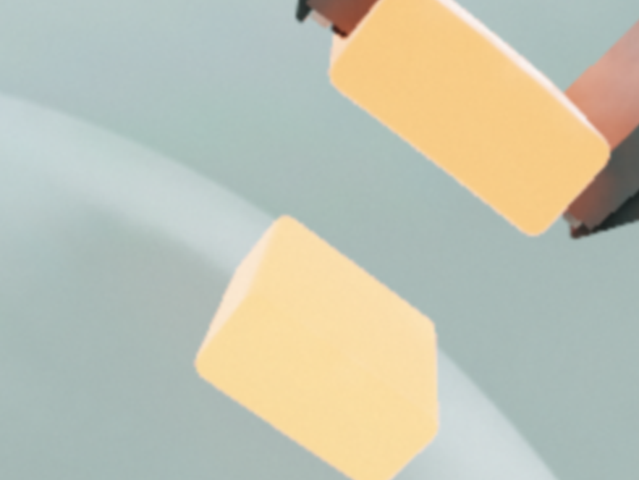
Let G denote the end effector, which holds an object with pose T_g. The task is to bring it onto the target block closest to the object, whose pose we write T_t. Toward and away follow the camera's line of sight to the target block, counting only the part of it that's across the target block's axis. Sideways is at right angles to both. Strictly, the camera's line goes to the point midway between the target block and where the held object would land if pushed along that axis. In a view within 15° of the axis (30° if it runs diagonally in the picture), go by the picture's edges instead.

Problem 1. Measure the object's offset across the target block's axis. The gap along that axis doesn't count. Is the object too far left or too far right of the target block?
left

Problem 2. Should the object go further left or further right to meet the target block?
right

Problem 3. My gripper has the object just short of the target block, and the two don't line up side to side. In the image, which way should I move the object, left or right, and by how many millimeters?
Right, 9 mm
